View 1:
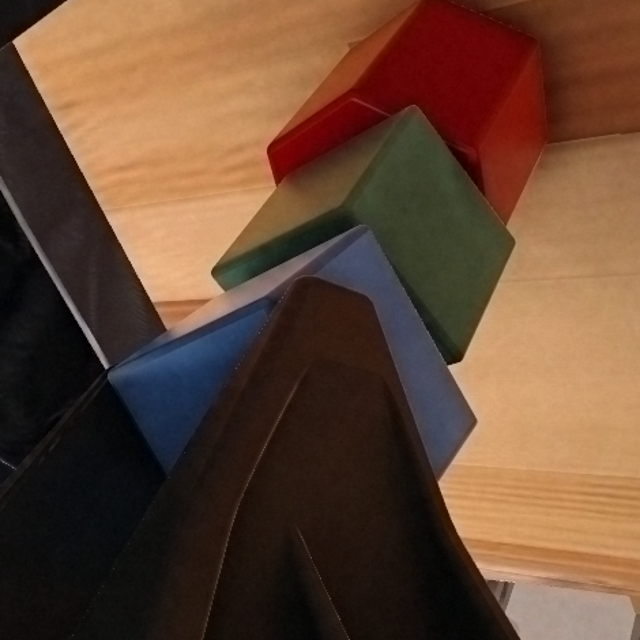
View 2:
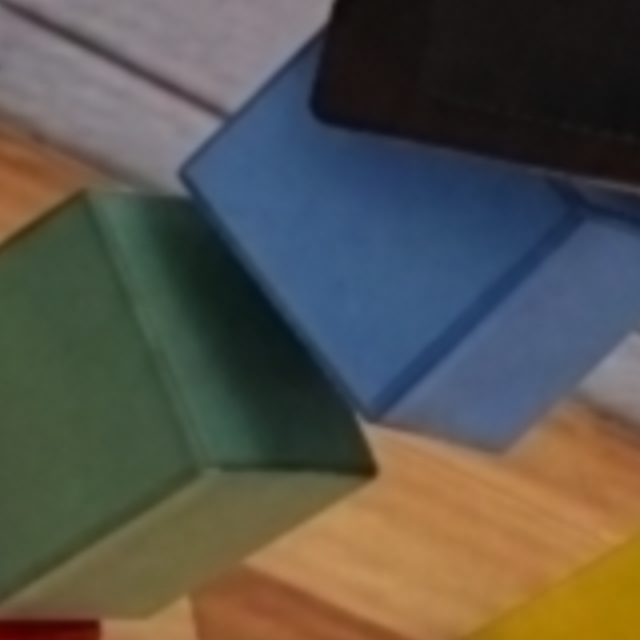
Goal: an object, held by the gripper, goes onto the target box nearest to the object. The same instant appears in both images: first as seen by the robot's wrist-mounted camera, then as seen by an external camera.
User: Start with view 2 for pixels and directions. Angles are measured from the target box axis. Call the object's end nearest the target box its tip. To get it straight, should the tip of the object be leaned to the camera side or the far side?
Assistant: Lean it 12° to the far side.
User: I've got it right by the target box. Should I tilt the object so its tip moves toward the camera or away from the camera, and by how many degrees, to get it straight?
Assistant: Tip away from the camera, 12°
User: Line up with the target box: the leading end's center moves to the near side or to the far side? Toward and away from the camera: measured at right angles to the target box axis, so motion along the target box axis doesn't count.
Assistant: Near side
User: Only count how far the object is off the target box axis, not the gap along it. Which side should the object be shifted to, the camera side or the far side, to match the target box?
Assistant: The camera side, 3 mm.
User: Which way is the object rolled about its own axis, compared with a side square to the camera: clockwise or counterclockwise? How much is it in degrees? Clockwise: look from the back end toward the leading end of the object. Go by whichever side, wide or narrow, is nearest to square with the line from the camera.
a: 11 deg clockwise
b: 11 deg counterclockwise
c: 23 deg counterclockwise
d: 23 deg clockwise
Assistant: d
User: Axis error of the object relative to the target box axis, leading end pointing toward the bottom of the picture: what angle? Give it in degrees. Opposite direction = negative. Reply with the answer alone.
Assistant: 11
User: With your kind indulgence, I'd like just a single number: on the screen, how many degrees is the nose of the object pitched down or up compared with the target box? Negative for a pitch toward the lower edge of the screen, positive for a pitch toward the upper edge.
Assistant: -11°
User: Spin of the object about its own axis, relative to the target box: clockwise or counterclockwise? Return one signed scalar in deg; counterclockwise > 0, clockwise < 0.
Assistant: 0
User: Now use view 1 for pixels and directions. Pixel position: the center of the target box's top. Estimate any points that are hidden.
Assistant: [327, 316]
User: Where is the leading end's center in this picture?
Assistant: [339, 355]
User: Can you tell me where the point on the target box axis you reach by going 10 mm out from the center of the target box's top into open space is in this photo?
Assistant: [300, 361]
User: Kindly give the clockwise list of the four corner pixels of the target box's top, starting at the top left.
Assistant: [204, 273], [342, 206], [465, 365], [316, 406]
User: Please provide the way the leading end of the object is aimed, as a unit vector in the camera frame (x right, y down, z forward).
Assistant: [0.54, -0.35, 0.76]
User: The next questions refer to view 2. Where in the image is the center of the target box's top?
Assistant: [238, 330]
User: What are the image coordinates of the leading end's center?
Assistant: [337, 317]
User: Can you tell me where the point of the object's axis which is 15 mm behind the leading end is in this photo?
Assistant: [455, 204]
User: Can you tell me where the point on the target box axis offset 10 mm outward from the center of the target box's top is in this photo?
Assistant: [322, 276]
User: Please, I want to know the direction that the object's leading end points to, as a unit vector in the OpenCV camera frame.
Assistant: [-0.68, 0.67, 0.29]
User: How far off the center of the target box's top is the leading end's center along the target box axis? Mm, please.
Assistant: 7 mm
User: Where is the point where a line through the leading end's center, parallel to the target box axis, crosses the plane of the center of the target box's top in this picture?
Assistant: [275, 357]
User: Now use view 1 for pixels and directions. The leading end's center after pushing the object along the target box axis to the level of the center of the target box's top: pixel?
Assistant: [359, 322]
